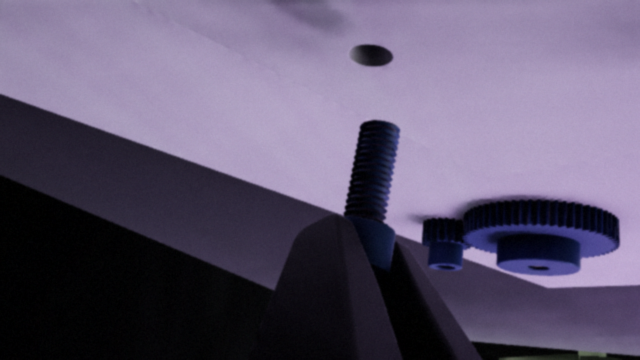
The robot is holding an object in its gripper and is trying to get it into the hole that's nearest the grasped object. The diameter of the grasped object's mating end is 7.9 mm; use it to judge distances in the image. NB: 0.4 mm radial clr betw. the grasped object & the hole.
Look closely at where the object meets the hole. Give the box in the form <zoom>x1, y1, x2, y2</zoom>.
<zoom>170, 0, 500, 330</zoom>
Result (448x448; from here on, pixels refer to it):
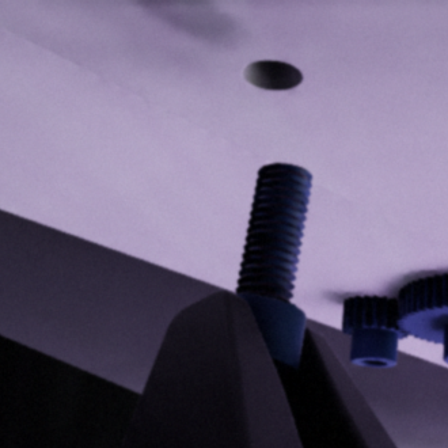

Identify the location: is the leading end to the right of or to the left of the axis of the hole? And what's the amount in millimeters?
Right, 3 mm

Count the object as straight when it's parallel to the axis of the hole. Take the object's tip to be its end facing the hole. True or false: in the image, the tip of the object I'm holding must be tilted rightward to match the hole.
False

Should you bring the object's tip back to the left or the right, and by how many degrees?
The left, 4°

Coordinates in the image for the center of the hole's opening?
[272, 76]

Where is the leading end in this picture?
[285, 174]

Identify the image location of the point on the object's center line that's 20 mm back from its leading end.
[261, 307]

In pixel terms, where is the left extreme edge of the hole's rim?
[242, 73]

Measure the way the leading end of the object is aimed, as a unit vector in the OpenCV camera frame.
[0.19, -0.93, 0.31]

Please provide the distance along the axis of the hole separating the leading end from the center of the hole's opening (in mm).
16 mm

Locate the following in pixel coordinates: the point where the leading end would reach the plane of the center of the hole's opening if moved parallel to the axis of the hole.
[294, 77]

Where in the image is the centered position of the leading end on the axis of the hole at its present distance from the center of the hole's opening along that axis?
[261, 172]

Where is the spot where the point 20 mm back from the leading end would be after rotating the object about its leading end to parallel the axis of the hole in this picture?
[272, 309]
